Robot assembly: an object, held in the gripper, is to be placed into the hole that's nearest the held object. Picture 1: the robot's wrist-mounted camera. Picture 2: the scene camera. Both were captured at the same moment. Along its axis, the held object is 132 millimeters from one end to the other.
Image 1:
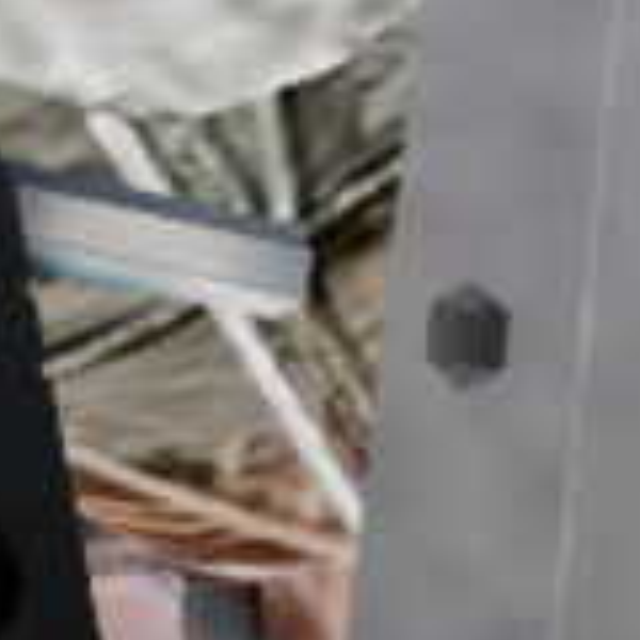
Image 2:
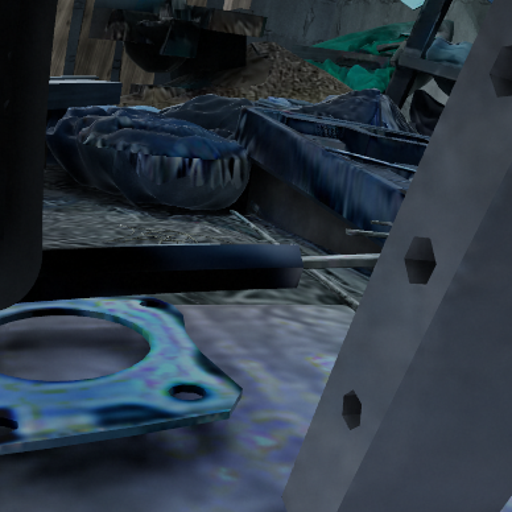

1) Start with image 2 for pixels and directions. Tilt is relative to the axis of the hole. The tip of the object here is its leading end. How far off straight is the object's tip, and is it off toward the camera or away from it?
3°, away from the camera
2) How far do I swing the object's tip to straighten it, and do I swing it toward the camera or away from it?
3°, toward the camera
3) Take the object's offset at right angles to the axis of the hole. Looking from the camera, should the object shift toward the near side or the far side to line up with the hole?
Near side
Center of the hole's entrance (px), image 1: [466, 336]
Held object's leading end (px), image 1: [281, 270]
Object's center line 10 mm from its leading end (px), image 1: [158, 244]
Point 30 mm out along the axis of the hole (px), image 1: [139, 273]
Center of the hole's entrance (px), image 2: [419, 261]
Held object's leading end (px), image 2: [291, 265]
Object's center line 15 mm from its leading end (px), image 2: [173, 268]
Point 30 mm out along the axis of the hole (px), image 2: [199, 247]
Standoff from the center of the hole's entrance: 18.0 mm
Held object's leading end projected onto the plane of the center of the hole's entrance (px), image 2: [415, 272]
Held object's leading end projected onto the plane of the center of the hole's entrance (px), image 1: [467, 308]
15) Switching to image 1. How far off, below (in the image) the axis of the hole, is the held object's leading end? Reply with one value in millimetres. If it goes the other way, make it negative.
-1.8
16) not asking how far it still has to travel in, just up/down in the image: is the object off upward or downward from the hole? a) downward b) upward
b
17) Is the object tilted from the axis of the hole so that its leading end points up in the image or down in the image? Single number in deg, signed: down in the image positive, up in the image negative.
1
